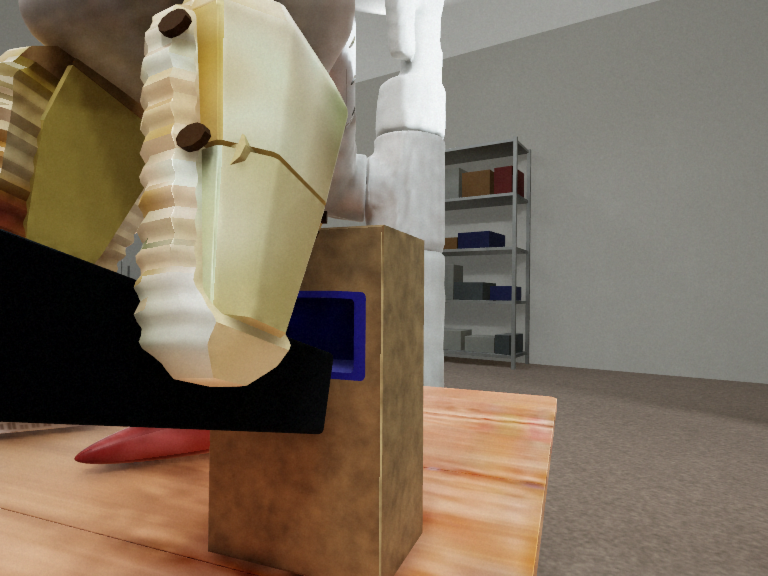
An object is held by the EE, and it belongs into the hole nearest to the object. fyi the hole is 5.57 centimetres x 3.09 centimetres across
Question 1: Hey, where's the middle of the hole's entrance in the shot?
[295, 333]
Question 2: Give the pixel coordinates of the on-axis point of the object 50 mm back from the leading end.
[175, 370]
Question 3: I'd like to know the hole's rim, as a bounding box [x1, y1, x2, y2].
[241, 296, 354, 373]
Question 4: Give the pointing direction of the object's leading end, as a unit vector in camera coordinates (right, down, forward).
[0.35, 0.29, 0.89]
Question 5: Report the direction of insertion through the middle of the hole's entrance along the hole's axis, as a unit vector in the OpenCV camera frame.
[0.37, 0.02, 0.93]
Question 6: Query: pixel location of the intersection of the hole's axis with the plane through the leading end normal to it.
[269, 336]
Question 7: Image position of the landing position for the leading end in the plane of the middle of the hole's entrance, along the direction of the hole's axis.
[294, 380]
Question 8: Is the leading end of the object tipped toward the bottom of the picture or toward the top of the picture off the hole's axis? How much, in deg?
Down, 15°
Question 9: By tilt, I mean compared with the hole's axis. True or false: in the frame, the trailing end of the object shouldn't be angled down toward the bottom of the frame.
False
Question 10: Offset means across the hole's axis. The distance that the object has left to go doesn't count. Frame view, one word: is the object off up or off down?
down
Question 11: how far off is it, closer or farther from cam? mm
farther, 4.6 mm
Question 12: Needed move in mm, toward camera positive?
4.6 mm
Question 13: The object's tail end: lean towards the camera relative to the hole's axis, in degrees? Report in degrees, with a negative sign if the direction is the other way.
+4
